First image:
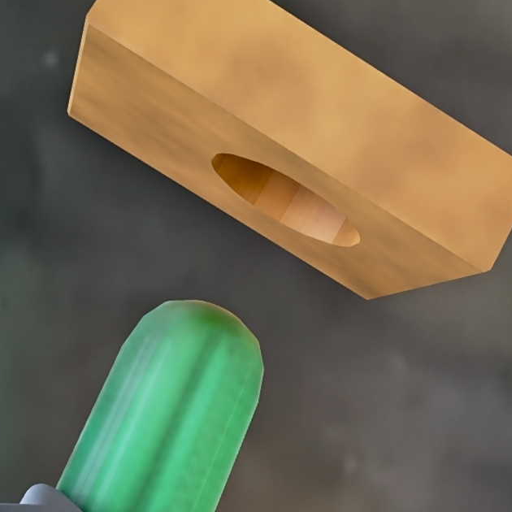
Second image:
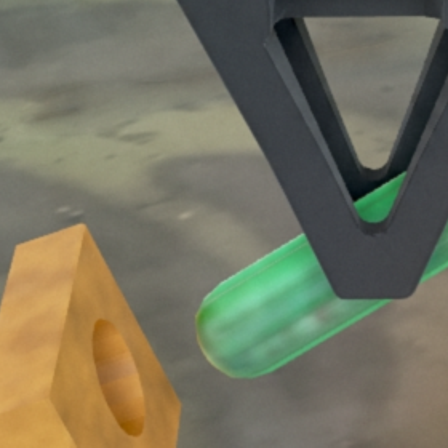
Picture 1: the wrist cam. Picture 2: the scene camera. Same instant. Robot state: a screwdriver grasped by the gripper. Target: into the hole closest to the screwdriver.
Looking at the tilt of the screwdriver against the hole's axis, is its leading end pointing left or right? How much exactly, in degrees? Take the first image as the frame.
Left, 6°
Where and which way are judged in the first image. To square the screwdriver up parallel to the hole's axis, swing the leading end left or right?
Right
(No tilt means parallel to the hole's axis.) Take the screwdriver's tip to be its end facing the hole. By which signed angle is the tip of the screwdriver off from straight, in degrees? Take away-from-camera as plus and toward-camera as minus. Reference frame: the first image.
+11°
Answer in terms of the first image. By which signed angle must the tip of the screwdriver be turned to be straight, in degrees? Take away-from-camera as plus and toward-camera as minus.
-11°
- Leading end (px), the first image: [216, 312]
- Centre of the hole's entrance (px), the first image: [284, 201]
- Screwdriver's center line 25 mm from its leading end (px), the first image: [141, 485]
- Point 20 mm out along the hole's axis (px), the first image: [213, 324]
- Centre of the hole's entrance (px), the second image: [119, 377]
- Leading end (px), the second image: [207, 350]
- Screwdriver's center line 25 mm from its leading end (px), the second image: [316, 285]
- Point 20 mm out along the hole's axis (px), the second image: [214, 346]
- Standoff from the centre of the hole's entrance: 18.4 mm
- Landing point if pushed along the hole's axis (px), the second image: [119, 379]
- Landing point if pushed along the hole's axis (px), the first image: [281, 199]
